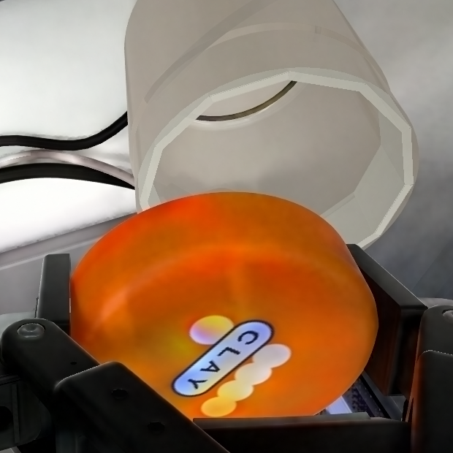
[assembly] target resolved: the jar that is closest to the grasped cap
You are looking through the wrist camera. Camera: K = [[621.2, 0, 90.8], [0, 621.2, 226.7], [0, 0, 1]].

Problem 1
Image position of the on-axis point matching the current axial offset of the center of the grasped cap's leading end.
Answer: (286, 233)

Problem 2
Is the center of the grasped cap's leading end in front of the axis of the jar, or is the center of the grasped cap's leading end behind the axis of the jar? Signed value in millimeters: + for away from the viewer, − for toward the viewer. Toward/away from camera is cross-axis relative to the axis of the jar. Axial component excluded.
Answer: 18.8

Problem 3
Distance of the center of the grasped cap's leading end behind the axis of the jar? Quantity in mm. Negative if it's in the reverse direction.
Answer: 18.8

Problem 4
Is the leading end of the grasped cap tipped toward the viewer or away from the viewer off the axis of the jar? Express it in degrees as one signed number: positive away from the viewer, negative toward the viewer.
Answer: 1

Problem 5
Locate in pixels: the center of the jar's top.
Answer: (273, 193)

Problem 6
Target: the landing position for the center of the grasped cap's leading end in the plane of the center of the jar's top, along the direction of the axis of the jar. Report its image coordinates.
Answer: (200, 263)

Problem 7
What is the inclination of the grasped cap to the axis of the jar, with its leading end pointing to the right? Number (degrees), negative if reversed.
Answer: -4

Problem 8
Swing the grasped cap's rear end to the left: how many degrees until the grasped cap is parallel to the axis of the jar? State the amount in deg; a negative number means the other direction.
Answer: 4

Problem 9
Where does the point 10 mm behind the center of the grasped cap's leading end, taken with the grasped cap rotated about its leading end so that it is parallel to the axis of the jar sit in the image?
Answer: (212, 337)

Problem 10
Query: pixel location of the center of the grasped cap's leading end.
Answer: (207, 305)

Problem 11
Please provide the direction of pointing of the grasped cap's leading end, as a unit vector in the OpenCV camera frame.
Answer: [-0.04, -0.64, 0.77]

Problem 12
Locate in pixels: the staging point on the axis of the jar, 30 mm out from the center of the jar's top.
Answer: (302, 284)

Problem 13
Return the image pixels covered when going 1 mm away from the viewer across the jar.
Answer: 3.1

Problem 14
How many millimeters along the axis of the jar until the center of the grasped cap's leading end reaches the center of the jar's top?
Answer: 14.7 mm
